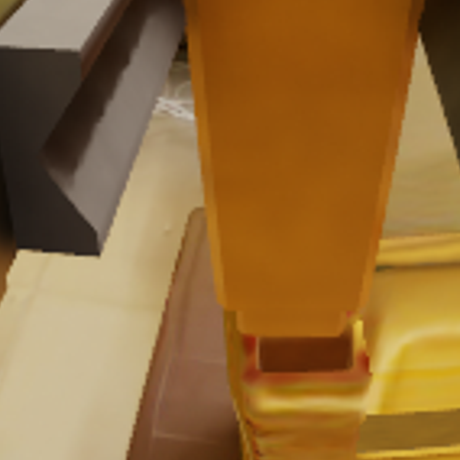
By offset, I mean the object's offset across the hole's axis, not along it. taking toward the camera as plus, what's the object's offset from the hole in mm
+6.6 mm
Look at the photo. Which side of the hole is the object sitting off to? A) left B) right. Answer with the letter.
A
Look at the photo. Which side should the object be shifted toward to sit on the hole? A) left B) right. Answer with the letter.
B
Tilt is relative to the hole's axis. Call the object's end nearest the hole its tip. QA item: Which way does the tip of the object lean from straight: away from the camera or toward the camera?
The tip leans 7° away from the camera.
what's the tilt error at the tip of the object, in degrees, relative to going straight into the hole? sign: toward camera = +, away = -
-7°
